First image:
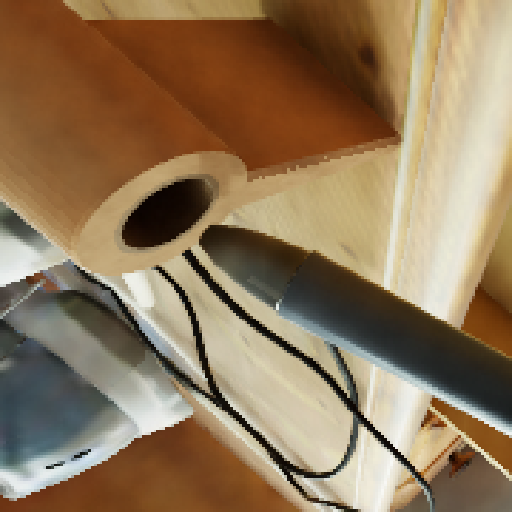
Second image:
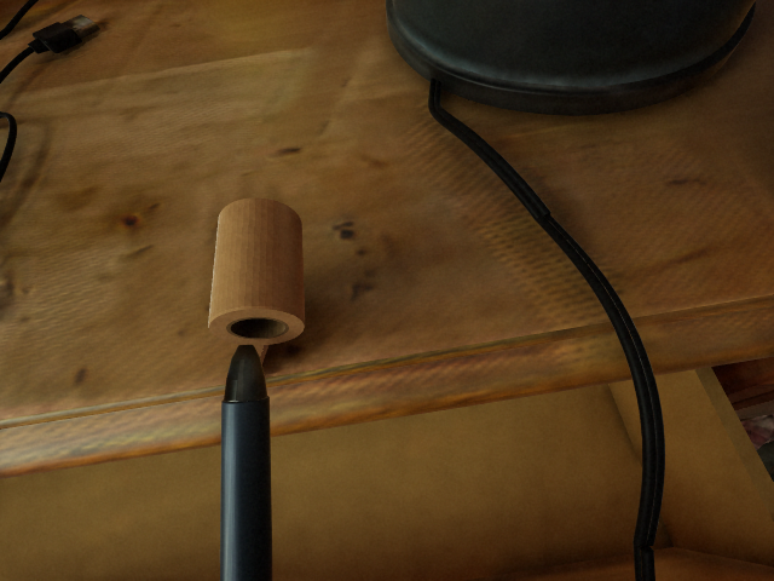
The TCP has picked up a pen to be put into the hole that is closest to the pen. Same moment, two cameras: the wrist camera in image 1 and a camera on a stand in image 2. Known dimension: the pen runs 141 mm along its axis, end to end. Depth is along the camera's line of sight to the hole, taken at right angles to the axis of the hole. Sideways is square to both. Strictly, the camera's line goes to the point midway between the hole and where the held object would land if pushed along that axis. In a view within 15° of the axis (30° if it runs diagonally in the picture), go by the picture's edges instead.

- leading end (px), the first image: (204, 232)
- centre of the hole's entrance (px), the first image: (169, 214)
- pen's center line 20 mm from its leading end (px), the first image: (351, 310)
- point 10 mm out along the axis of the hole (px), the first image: (232, 268)
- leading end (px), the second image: (245, 344)
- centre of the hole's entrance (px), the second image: (258, 328)
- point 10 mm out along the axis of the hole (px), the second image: (257, 371)
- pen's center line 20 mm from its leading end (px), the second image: (246, 435)
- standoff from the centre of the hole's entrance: 2.5 mm
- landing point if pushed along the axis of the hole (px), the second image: (246, 334)
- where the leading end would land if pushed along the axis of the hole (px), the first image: (189, 219)
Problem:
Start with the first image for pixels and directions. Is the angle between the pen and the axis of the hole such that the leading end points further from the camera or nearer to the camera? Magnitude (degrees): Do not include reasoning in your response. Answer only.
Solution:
7° nearer
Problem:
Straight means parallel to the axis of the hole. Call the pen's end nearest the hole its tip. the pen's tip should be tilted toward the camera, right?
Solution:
no
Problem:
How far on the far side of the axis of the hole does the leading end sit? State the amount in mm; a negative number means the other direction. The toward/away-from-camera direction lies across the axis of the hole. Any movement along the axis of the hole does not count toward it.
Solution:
+3.9
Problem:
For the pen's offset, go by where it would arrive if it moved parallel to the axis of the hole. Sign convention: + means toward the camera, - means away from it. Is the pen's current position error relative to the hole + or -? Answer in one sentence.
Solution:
The error is -.
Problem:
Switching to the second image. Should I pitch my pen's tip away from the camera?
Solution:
Yes.
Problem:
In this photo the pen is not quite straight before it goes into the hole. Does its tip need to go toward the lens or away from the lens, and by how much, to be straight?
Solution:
Away from the lens, 15°
